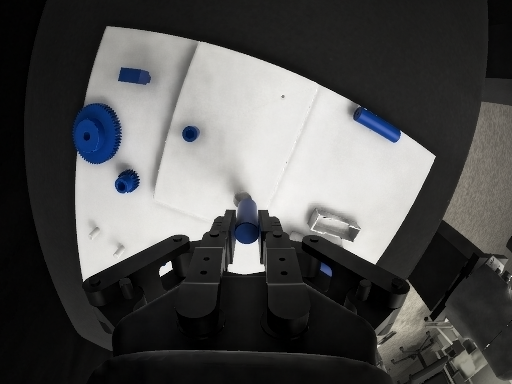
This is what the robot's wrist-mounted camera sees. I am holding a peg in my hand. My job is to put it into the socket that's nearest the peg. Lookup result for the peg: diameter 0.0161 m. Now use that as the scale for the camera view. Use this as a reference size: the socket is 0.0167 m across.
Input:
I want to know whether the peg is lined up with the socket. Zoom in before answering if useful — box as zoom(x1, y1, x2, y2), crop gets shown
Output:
zoom(200, 150, 300, 250)
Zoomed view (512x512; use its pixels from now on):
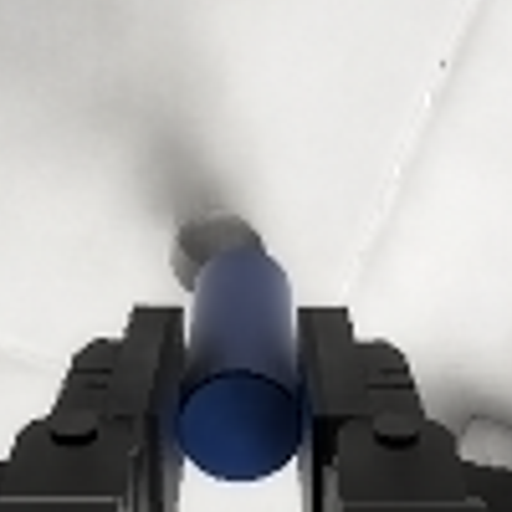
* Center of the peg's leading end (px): [243, 292]
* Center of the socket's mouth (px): [217, 257]
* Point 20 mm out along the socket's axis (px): [211, 307]
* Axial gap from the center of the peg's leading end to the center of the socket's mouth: 12.6 mm
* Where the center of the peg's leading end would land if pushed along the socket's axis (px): [244, 262]
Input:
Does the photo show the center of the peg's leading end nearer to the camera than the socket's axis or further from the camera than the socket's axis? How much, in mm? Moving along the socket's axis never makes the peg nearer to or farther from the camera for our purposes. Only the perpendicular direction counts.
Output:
Further, 0.5 mm
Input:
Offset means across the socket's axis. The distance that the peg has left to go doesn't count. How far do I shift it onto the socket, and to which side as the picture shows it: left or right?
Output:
4.9 mm to the left
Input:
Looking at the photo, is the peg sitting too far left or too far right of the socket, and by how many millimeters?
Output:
Too far right, 4.9 mm
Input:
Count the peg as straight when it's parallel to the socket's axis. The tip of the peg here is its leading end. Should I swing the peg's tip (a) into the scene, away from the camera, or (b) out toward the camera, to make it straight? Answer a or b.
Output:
b
